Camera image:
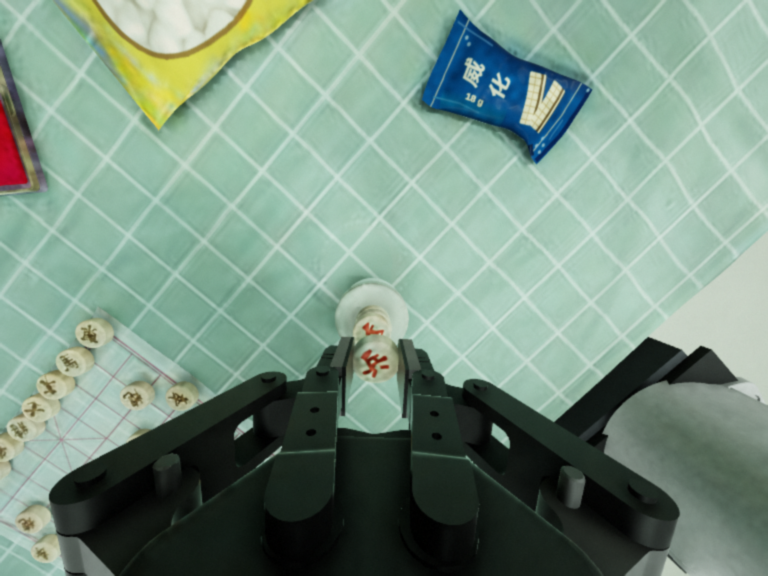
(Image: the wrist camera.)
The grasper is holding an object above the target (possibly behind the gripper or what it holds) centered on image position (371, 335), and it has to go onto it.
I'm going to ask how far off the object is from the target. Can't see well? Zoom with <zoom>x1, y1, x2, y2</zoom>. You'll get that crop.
<zoom>330, 280, 440, 390</zoom>
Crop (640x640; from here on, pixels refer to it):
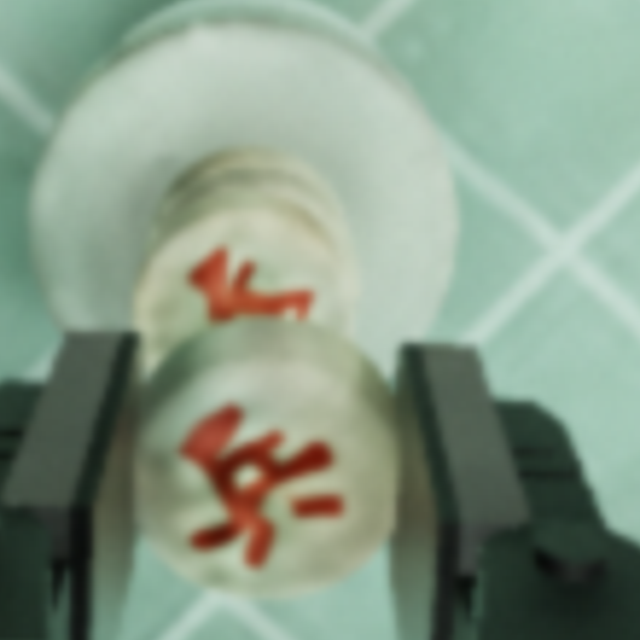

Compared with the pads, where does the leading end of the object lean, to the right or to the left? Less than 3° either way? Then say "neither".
neither

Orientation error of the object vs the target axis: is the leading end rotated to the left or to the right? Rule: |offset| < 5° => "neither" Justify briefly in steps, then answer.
Leading end at (266, 427)
10 mm back along its center line: (265, 490)
If it were straight, that would be at (266, 474)
The difference has a component of 1.2 px to the left
At about 11.39 px/mm, that's 1.2 / 11.39 = 0.1 mm
Its back end leans asin(0.1 / 10) = 1° that way, so its leading end points to the right
Final answer: neither

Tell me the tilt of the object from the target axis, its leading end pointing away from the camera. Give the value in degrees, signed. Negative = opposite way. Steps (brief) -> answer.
If it were straight, the object would be seen about 23° from end-on
It's seen about 33° from end-on
Its back end leans 33 - 23 = 10° further from the camera, so its leading end points nearer to the camera
Final answer: -10

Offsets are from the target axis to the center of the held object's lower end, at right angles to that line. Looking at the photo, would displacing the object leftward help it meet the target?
Yes

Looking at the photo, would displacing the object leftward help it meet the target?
Yes
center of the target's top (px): (243, 320)
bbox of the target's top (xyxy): [132, 213, 354, 425]
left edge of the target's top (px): (130, 318)
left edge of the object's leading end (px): (132, 424)
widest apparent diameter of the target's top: 223 px
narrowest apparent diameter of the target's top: 211 px
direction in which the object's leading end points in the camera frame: [-0.01, -0.35, 0.94]
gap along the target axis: 30.0 mm
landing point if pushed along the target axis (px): (267, 316)
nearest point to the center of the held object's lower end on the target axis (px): (238, 431)
